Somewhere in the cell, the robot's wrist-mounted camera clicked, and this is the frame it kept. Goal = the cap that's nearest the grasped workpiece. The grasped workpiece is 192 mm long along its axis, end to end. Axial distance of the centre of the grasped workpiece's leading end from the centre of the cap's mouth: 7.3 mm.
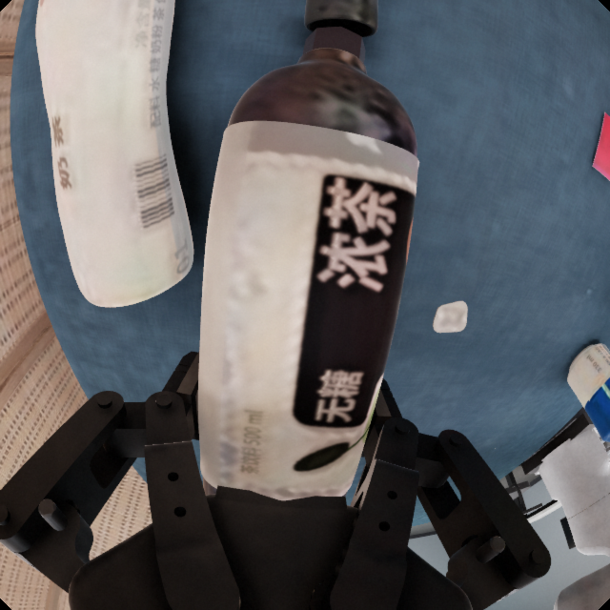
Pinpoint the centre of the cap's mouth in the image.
[340, 28]

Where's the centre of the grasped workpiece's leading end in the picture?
[336, 44]

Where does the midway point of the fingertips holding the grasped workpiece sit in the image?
[284, 374]

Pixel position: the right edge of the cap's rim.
[372, 32]

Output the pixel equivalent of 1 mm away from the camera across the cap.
0.8

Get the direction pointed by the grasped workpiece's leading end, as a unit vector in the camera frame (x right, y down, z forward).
[0.14, -0.97, -0.20]

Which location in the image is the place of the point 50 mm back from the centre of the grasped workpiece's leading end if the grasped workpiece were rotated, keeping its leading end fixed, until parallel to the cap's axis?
[328, 160]

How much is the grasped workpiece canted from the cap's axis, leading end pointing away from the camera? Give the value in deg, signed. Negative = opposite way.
24

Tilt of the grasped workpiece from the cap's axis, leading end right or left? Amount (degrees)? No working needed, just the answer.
Right, 4 degrees

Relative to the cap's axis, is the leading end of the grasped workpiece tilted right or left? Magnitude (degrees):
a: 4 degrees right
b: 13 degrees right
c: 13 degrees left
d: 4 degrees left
a

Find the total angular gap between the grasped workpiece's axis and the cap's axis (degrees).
24 degrees
